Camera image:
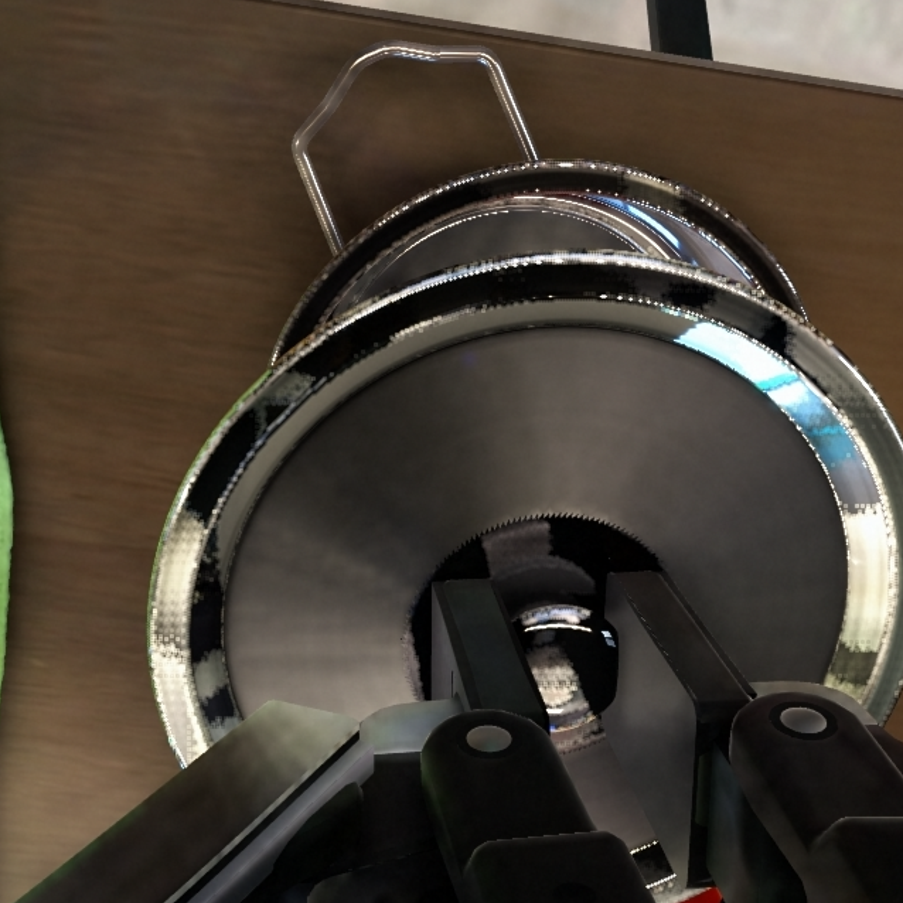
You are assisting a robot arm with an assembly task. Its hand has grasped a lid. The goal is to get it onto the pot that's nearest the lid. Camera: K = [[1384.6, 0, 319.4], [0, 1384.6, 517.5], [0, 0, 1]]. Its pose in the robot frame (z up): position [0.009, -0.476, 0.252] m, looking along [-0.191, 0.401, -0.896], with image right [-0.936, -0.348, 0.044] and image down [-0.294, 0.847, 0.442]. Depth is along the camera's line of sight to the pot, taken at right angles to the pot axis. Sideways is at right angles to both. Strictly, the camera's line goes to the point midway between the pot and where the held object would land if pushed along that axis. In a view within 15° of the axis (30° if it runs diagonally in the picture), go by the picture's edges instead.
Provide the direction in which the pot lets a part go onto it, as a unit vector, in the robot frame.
[0.00, 0.00, -1.00]

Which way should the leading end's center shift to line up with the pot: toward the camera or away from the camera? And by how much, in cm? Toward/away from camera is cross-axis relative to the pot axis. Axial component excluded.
away, 1.1 cm

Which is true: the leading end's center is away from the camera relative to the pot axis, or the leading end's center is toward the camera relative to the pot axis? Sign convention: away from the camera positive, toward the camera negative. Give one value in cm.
-1.1

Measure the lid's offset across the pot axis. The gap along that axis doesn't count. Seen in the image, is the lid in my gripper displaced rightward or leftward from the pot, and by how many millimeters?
Leftward, 10 mm

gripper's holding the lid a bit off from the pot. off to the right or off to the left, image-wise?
to the left

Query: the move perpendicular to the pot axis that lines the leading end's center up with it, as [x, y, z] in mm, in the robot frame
[-15.1, 0.5, 0.0]

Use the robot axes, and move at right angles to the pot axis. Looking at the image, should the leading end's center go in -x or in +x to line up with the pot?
-x

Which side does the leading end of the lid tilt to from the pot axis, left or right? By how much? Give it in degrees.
left, 1°

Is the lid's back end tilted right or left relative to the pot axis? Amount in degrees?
right, 1°

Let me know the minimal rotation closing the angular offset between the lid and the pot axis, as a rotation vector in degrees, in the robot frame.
[-1, 1, 0]
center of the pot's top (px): (541, 449)
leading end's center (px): (536, 624)
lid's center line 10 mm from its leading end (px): (553, 666)
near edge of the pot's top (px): (434, 186)
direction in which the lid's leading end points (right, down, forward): [-0.06, -0.43, 0.90]
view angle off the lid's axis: 32°
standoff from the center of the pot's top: 6.9 cm
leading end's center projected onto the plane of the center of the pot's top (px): (462, 420)
